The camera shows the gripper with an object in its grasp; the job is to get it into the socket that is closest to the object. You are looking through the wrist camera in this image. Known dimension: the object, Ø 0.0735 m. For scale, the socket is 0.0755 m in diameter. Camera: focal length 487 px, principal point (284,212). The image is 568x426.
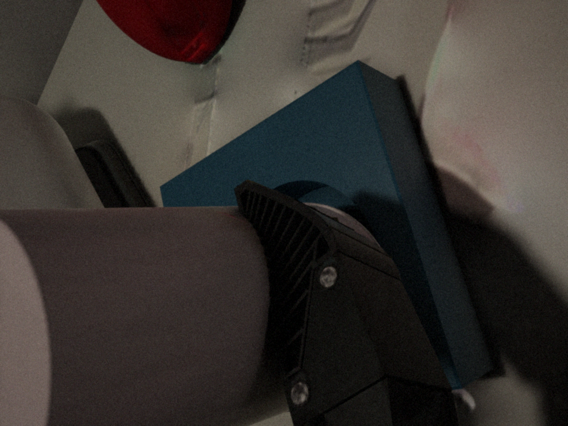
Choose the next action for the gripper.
Swing the object's rear end 6° to the far side, pivoting on its leading end. Move the object 9.5 mm toward the top of the picture and 5.3 mm to the far side. Then push it straight in.
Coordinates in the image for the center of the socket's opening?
(299,273)
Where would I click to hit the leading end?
(306,297)
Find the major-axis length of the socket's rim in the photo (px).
190 px
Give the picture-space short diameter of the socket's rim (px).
149 px
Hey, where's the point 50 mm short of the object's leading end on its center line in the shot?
(220,312)
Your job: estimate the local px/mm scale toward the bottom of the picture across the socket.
2.5
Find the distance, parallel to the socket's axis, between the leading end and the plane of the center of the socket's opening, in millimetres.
3.9 mm
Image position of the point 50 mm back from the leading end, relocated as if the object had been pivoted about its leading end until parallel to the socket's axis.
(208,312)
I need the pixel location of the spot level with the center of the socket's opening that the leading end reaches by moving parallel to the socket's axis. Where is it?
(312,296)
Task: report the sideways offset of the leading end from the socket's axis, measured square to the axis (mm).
10.8 mm
